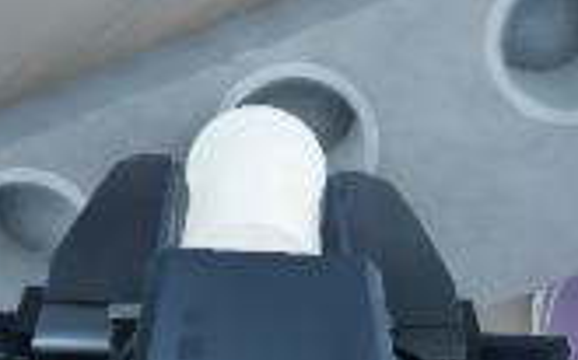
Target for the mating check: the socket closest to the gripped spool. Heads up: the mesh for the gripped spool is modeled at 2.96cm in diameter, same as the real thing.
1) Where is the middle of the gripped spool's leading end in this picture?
(256, 170)
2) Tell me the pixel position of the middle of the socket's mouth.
(294, 145)
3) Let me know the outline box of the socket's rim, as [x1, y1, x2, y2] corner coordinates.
[223, 76, 365, 214]
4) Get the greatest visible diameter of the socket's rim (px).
142 px
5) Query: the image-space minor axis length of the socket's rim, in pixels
137 px
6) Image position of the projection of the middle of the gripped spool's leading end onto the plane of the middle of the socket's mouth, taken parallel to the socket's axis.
(256, 167)
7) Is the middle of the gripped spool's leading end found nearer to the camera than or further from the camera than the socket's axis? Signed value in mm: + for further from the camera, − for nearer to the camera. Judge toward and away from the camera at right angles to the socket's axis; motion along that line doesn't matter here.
5
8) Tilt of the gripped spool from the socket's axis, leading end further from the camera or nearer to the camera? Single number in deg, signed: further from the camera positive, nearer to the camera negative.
-4.3
